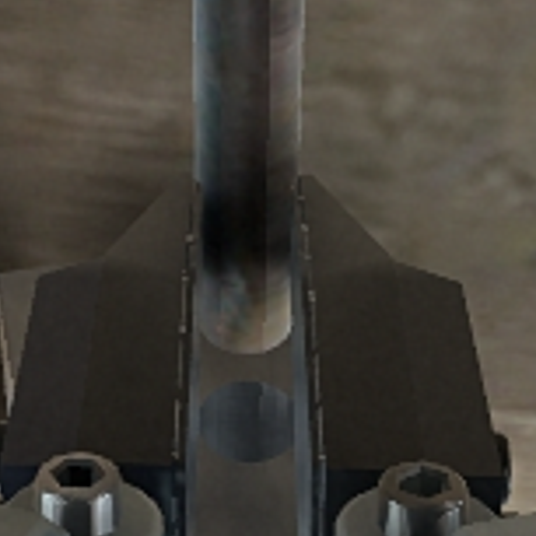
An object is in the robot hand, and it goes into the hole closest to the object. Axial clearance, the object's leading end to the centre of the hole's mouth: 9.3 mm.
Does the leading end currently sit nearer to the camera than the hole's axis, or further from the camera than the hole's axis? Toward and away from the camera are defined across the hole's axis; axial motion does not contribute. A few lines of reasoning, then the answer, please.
Leading end at (245, 328), hole at (248, 421)
Gap along the axis ≈ 9.3 mm
Pushed straight in, it lands at (244, 391)
Its miss has a component of 29.5 px further from the camera
Scale that way ≈ 8.18 px/mm
Offset = 29.5 / 8.18 = 3.6 mm
Final answer: Further
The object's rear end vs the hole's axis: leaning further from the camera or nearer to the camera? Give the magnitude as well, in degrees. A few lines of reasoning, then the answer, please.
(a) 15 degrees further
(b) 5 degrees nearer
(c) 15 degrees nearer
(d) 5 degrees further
If it were straight, the object would be seen about 41° from end-on
It's seen about 46° from end-on
Its rear end leans 46 - 41 = 5° further from the camera, so its leading end points nearer to the camera
Final answer: d
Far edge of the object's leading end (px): (245, 295)
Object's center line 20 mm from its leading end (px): (247, 166)
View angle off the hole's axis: 38 degrees
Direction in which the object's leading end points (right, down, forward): [0.05, 0.82, 0.58]
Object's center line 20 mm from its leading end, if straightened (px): (247, 178)
